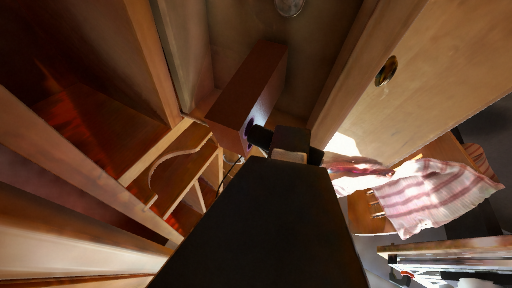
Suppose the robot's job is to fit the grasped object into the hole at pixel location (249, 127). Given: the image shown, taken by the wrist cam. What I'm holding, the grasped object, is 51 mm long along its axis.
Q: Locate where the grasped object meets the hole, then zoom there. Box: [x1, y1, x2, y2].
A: [220, 50, 360, 190]
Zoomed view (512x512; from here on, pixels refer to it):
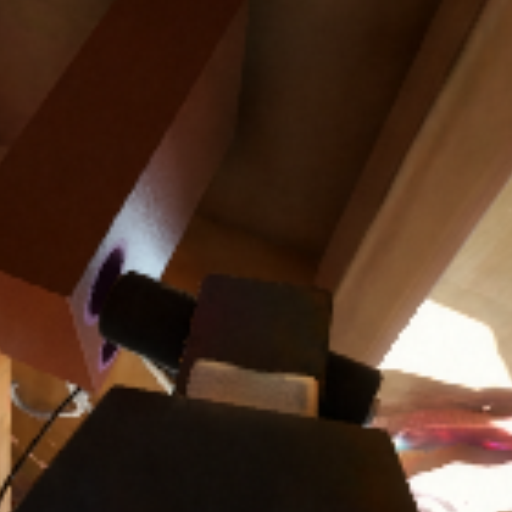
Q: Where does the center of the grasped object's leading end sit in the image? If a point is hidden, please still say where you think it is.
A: [114, 302]
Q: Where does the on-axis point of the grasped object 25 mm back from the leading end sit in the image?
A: [235, 350]
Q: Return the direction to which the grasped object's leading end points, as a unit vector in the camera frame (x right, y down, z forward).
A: [-0.87, -0.36, 0.34]
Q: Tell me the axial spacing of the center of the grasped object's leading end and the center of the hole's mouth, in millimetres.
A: 5.6
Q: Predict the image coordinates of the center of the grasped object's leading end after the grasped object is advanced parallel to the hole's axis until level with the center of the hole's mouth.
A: [88, 292]
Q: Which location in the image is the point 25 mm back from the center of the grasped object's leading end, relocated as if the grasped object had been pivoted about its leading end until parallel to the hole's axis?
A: [237, 350]
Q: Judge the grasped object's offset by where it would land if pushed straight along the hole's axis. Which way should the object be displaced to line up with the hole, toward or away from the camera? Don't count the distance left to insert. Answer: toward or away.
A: away
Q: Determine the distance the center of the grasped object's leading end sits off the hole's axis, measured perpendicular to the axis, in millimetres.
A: 8.9
